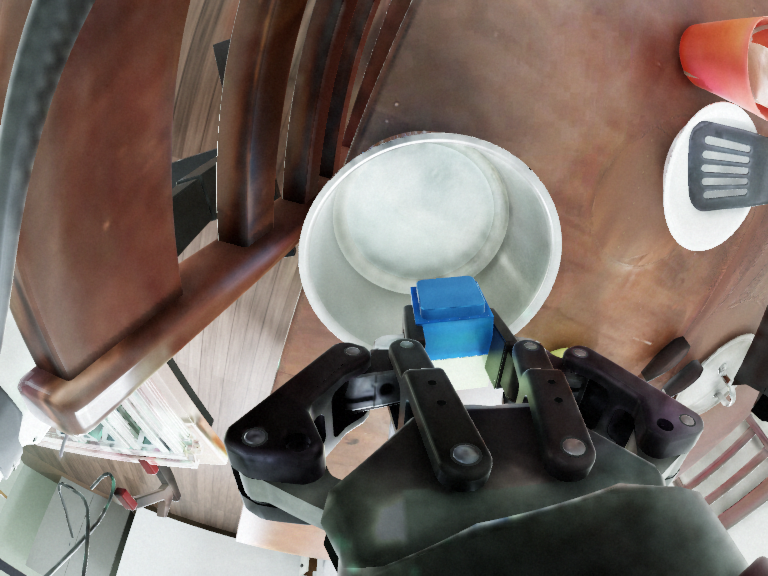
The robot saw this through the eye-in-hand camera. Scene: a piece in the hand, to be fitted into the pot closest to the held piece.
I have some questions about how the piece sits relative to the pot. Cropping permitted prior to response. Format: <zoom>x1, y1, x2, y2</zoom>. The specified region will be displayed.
<zoom>300, 50, 720, 470</zoom>
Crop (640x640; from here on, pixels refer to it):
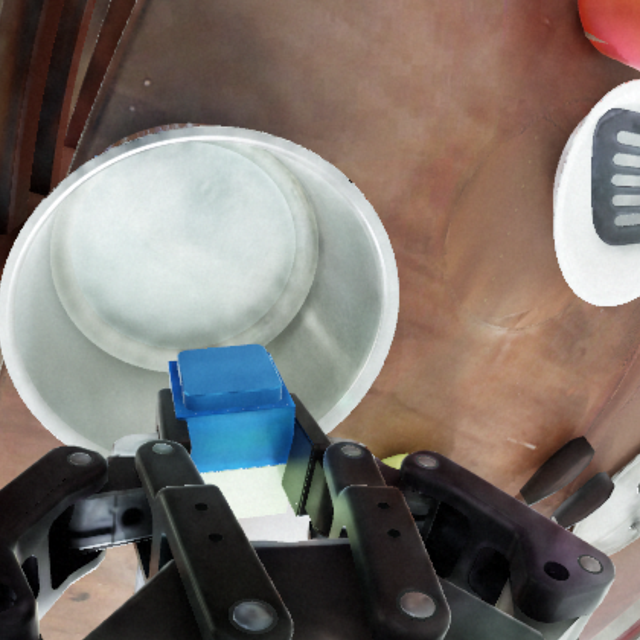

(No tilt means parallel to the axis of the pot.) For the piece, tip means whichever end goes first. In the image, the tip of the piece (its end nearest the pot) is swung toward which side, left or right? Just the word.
left

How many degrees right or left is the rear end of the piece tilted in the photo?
2° right.

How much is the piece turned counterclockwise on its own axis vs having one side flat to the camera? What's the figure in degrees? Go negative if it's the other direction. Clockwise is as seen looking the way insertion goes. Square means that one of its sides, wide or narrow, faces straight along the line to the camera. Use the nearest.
-12

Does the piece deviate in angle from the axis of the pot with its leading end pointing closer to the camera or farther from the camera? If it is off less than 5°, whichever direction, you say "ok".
farther

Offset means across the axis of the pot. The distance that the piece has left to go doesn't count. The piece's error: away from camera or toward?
Away from the camera.

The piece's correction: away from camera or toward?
Toward the camera.

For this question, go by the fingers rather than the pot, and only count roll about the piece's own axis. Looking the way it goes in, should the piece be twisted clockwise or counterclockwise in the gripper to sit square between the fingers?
It should be twisted clockwise in the gripper.

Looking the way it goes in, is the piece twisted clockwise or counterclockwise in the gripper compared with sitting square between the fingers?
It's twisted counterclockwise in the gripper.
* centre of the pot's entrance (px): [205, 335]
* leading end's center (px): [220, 408]
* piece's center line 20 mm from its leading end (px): [229, 444]
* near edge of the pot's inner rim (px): [156, 142]
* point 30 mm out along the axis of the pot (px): [216, 383]
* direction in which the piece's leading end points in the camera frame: [-0.01, -0.47, 0.88]
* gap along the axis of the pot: 35 mm
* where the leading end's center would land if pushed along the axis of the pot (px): [206, 349]
